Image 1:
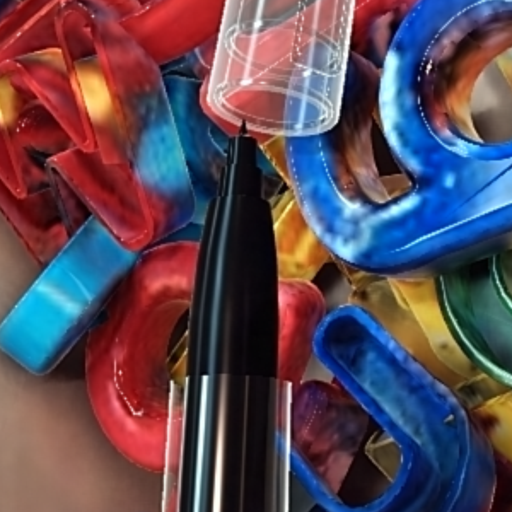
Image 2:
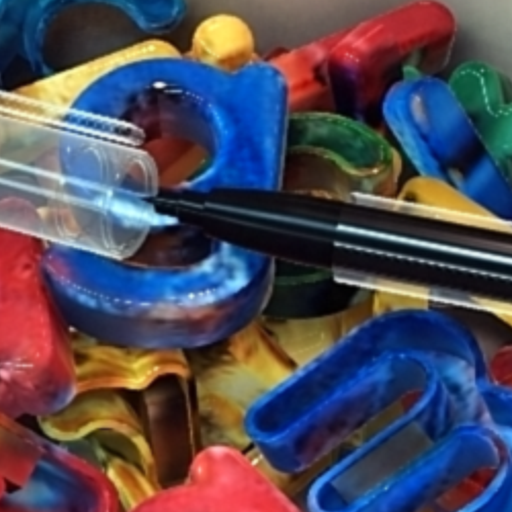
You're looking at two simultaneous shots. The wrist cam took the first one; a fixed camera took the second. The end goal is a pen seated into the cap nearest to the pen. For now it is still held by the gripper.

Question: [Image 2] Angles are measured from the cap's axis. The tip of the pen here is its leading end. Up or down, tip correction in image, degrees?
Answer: Up 4°
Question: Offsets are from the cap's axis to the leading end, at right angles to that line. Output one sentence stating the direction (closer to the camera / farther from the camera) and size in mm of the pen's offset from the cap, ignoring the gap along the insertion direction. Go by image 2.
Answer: The pen is 2 mm closer to the camera.
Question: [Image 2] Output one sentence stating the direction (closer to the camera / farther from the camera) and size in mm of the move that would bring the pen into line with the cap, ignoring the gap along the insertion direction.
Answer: Move it 2 mm farther from the camera.
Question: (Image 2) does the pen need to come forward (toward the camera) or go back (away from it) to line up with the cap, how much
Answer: back, 2 mm
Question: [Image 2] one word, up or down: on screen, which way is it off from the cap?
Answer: up
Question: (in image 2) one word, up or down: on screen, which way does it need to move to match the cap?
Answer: down
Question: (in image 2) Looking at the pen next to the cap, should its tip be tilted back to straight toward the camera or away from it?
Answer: Its tip should be tilted back away from the camera.
